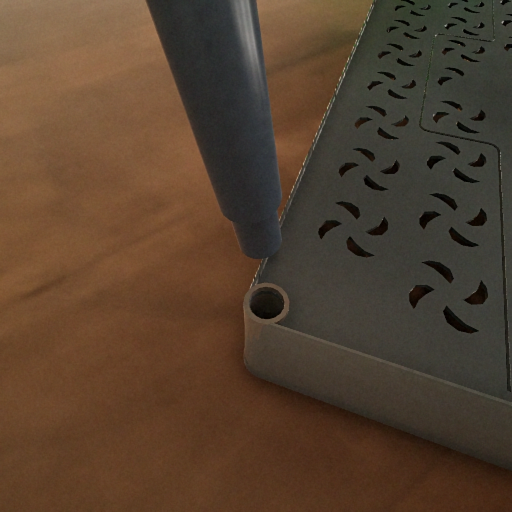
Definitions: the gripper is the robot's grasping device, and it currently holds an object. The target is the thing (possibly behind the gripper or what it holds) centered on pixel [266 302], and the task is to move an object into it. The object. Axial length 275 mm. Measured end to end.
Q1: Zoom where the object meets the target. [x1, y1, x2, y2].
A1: [160, 60, 440, 340]
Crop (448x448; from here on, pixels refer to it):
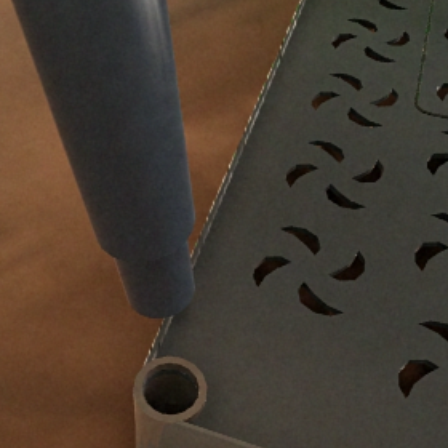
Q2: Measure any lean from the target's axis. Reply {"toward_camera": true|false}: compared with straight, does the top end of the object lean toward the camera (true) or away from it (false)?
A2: {"toward_camera": true}
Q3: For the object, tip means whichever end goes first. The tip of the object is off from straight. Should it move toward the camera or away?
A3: toward
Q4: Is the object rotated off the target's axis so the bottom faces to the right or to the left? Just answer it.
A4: Right
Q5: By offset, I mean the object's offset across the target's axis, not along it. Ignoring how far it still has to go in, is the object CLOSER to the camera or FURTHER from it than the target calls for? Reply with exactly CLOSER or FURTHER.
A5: FURTHER
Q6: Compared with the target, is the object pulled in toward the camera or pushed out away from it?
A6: Pushed out
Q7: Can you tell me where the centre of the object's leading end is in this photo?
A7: (160, 289)
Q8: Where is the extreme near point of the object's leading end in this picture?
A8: (159, 318)
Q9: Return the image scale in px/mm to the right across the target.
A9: 4.4
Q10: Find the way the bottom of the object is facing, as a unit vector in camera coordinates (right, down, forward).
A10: [0.15, 0.55, 0.82]
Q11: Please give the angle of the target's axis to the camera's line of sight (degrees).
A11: 28
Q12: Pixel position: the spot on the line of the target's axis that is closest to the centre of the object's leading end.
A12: (174, 303)
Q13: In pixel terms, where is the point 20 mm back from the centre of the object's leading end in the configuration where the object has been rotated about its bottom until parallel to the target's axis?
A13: (161, 210)
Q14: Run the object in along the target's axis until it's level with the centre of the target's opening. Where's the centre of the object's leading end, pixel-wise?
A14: (159, 375)
